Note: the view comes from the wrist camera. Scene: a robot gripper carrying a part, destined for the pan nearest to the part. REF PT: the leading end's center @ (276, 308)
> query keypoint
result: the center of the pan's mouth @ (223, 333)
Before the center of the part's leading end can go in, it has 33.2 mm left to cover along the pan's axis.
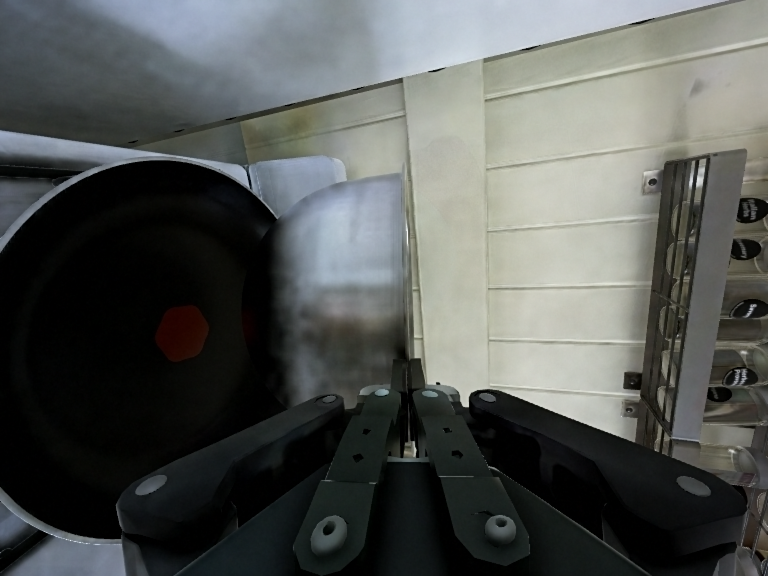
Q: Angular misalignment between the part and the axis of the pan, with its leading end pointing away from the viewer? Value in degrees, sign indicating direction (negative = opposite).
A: -12
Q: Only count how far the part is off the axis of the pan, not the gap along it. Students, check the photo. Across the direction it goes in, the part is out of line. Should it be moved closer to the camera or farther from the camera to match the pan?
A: Closer
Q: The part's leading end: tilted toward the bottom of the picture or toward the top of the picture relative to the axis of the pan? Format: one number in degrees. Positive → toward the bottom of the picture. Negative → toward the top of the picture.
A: 1
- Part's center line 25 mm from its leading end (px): (304, 307)
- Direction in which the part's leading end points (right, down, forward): [-0.99, 0.03, 0.10]
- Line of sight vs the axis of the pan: 45°
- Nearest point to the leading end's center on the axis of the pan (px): (257, 333)
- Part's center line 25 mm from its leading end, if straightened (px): (301, 307)
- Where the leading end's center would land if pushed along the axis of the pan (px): (244, 308)
